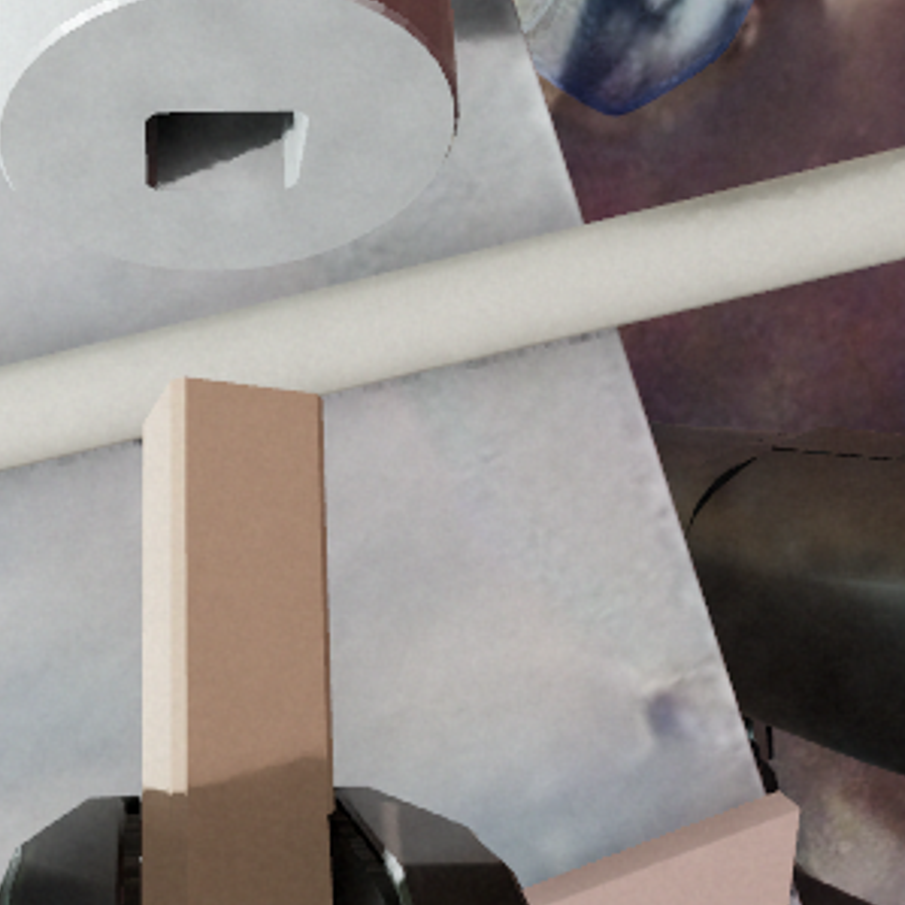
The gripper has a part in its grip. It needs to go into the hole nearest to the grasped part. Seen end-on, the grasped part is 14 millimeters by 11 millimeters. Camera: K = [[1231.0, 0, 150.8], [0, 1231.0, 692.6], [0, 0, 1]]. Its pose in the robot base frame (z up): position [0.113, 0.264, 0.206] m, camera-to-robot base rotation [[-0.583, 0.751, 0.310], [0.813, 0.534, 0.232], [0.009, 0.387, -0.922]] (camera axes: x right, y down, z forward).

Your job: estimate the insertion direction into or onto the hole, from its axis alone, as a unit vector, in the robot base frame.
[-0.67, -0.49, -0.55]
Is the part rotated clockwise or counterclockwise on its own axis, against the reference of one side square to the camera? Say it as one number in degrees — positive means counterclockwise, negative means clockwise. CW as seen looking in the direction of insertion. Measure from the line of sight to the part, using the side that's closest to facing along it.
-19
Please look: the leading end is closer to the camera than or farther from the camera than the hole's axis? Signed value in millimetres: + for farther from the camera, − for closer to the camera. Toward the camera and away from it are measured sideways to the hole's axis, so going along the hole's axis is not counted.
-4.1
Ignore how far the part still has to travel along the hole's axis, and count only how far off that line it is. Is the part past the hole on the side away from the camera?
No
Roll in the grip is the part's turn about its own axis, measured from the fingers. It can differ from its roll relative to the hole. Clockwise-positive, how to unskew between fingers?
-15°
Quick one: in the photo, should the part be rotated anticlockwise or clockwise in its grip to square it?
It should be rotated anticlockwise in its grip.
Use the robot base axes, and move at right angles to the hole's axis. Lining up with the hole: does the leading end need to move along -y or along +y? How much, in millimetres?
+y, 1.5 mm
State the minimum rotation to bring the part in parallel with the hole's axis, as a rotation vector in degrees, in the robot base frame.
[-1, 1, 1]
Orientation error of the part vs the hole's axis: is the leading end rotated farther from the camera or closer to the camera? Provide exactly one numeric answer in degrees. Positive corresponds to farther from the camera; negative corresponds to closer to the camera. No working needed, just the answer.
1
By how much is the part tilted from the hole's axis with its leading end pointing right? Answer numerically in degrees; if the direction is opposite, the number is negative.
1
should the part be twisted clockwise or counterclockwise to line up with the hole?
counterclockwise
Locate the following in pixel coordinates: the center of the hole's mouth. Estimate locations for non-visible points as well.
(224, 152)
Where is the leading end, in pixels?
(231, 411)
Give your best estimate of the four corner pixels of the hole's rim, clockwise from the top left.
(144, 112), (310, 110), (295, 189), (146, 191)
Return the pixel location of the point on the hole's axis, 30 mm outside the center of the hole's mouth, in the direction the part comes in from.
(231, 441)
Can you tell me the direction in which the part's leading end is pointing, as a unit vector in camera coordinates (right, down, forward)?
[0.00, -0.98, 0.21]
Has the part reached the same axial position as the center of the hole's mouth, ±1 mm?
No
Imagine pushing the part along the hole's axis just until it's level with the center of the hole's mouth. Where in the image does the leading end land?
(223, 126)
